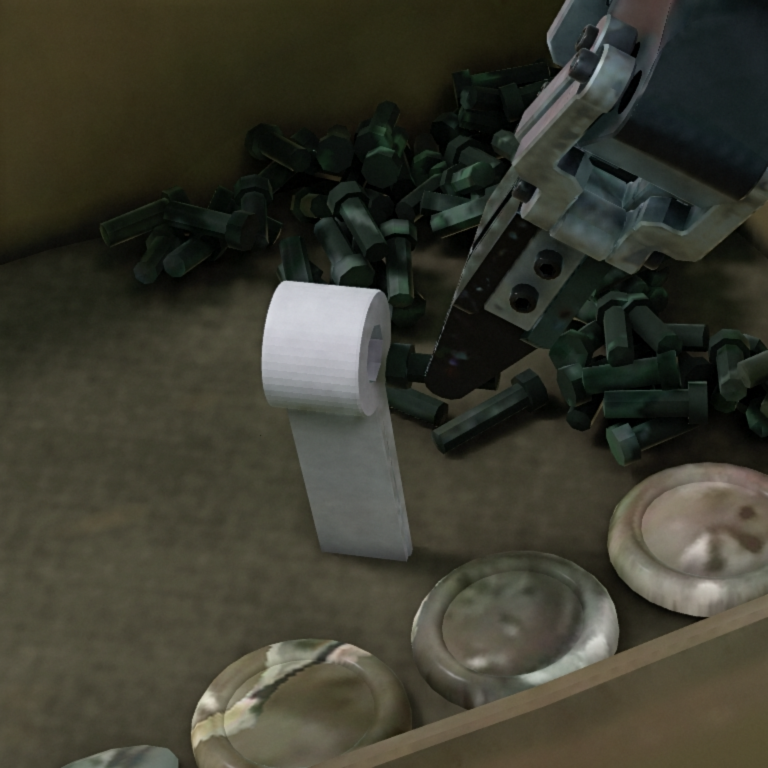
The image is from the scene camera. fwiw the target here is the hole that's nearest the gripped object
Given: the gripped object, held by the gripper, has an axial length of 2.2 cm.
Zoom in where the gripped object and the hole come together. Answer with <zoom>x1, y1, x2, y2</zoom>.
<zoom>320, 280, 520, 480</zoom>
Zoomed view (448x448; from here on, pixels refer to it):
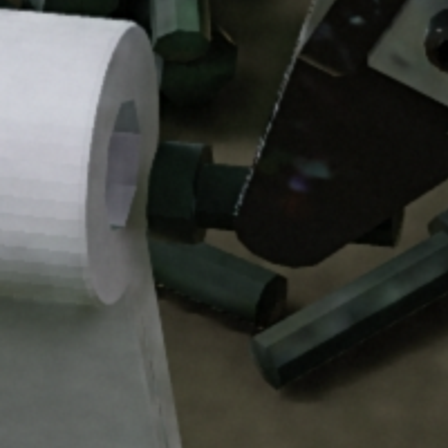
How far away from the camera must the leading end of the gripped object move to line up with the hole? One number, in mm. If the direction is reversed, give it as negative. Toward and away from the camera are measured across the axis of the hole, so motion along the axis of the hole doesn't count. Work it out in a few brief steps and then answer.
Leading end at (158, 190), hole at (122, 164)
Gap along the axis ≈ 3.0 mm
Pushed straight in, it lands at (125, 187)
Its miss has a component of 4.8 px away from the camera
Scale that way ≈ 2.75 px/mm
Offset = 4.8 / 2.75 = 1.7 mm
Answer: -1.7
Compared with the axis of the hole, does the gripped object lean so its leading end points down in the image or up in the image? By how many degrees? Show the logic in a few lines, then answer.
Leading end at (158, 190)
20 mm back along its center line: (382, 213)
If it were straight, that would be at (381, 213)
The difference has a component of 0.2 px up in the image
At about 11.52 px/mm, that's 0.2 / 11.52 = 0.0 mm
Its tail end leans asin(0.0 / 20) = 0° that way
Answer: 0°
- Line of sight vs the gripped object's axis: 77°
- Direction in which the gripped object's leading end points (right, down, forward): [-0.97, -0.10, 0.22]
